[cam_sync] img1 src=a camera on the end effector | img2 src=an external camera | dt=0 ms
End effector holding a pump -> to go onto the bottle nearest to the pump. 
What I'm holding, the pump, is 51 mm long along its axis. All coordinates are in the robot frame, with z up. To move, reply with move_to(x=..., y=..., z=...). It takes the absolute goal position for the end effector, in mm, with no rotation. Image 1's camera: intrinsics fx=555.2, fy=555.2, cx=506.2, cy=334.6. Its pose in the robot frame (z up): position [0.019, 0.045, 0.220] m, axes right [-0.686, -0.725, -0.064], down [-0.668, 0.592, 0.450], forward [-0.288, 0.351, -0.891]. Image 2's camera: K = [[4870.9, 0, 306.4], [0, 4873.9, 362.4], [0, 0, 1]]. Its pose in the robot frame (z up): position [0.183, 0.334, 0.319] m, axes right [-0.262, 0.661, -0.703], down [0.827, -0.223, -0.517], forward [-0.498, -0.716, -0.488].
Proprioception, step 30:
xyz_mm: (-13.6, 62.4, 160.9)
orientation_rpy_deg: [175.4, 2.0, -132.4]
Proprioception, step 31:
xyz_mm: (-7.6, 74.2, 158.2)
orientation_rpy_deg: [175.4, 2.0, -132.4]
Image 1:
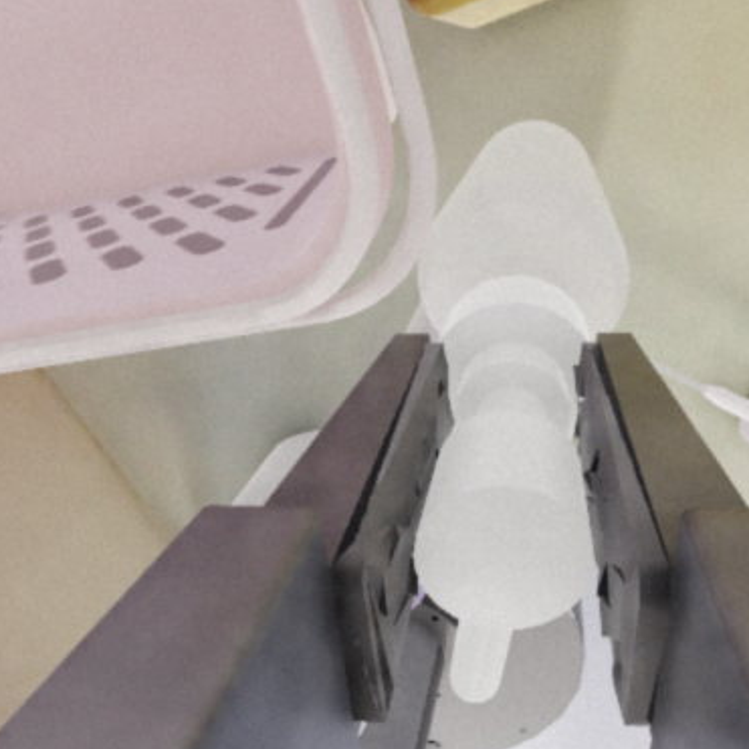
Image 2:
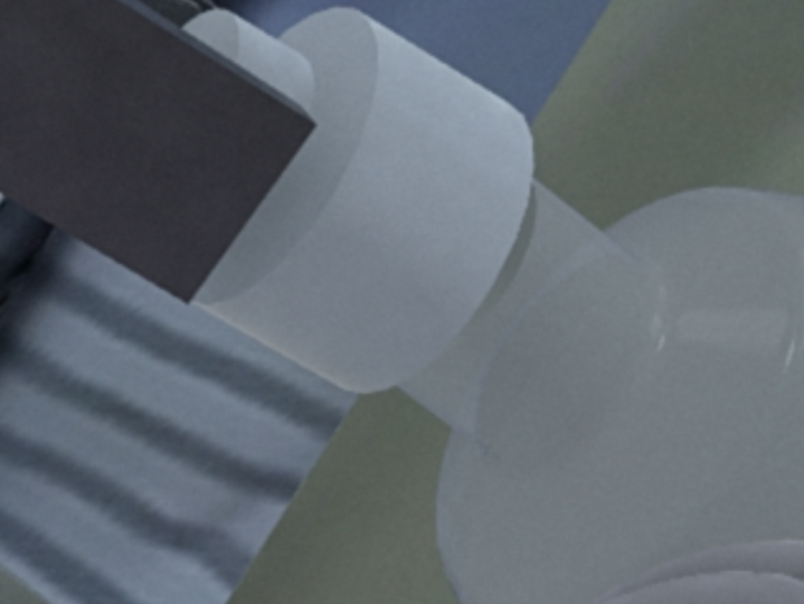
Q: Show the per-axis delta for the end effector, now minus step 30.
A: (6.0, 11.8, -2.7)
